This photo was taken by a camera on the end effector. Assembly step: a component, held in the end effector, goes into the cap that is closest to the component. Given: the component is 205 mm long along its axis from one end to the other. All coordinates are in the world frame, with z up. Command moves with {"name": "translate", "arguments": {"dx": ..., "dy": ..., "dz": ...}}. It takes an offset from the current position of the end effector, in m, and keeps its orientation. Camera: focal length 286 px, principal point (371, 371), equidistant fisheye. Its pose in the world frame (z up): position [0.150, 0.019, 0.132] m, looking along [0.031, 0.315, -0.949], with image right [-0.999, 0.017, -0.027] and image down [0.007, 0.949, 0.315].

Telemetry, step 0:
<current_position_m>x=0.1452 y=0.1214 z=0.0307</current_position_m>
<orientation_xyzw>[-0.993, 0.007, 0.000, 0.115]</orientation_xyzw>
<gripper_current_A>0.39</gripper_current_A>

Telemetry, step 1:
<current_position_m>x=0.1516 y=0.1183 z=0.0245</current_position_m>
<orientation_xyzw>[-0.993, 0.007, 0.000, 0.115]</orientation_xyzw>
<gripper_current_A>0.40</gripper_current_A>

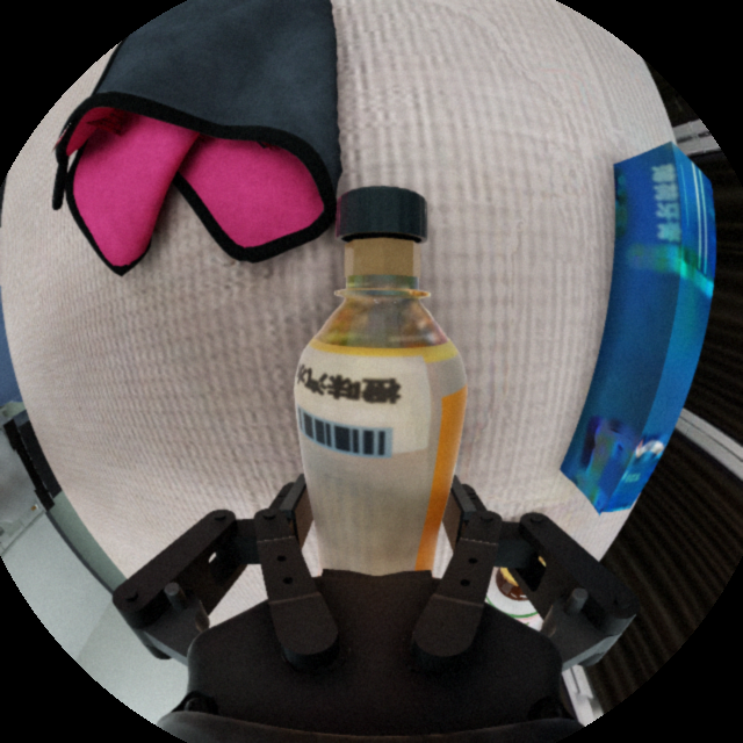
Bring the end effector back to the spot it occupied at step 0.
{"name": "translate", "arguments": {"dx": -0.0064, "dy": 0.0031, "dz": 0.0062}}

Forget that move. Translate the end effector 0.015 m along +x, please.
{"name": "translate", "arguments": {"dx": 0.0150, "dy": 0.0000, "dz": 0.0000}}
